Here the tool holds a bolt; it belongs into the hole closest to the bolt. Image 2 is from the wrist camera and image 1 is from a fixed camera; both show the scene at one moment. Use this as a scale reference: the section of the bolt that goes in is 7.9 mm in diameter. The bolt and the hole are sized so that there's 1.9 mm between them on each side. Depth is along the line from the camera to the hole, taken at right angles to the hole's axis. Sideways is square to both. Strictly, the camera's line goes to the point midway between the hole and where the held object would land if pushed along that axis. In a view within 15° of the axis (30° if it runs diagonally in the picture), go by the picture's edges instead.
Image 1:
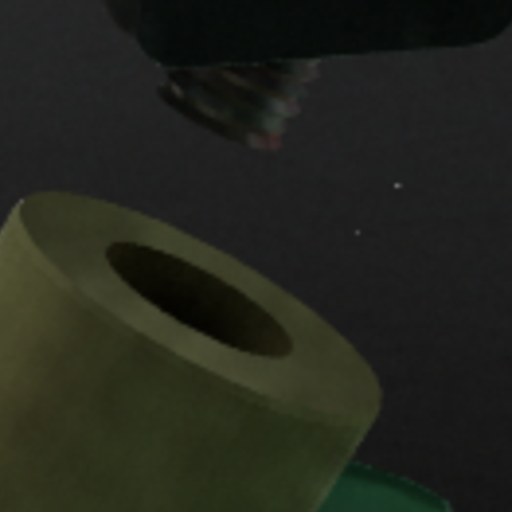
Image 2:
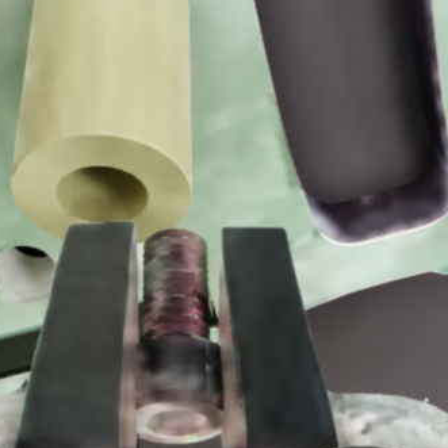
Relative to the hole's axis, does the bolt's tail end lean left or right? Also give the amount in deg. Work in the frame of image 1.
left, 2 degrees

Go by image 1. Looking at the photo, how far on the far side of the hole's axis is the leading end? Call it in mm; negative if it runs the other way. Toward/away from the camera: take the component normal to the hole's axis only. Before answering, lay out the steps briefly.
Image 1: leading end at (218,116), hole at (199,299)
Image 2: leading end at (175,248), hole at (102,196)
Let g be the gap along the axis, d the offset away from image 1's camera, and s the offset to the right in image 1
s ≈ -4.3 mm
In image 1 it looks 10.0 mm out along the axis: 0.96 g + 0.28 d = 10.0
In image 2 it looks 9.3 mm across the axis (right is positive): 0.93 d - 0.38 s = 9.3
Solving: g = 8.0 mm, d = 8.2 mm
Final answer: 8.2
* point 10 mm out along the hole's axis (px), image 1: (286,152)
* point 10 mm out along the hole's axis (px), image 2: (99,261)
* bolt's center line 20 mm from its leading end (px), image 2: (176,393)
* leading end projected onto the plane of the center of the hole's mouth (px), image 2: (175,197)
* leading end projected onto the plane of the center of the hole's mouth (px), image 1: (152,228)
